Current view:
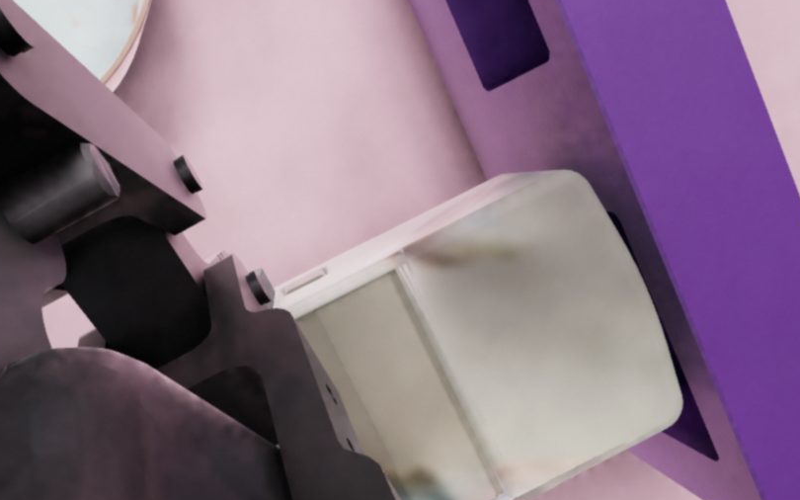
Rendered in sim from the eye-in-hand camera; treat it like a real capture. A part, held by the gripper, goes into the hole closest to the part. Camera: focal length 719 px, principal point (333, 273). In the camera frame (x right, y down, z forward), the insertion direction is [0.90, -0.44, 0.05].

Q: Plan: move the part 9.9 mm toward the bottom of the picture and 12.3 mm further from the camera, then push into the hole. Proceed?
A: Not yet. Tilt the part's back end 2° nearer to the camera, pivoting on its leading end. Then make that move, and guide it straight in.
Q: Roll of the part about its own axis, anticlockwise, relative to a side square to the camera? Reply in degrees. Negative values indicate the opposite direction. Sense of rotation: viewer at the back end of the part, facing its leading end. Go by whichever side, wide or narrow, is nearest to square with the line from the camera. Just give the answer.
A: -18
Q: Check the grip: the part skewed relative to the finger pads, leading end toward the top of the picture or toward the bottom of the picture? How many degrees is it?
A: 2° down
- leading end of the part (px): (605, 275)
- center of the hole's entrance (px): (620, 325)
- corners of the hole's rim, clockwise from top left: (536, 210), (616, 211), (722, 465), (622, 410)
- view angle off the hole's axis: 69°
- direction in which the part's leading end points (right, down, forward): [0.89, -0.45, 0.02]
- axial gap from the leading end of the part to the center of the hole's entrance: 2.2 mm
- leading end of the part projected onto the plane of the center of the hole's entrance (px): (615, 270)
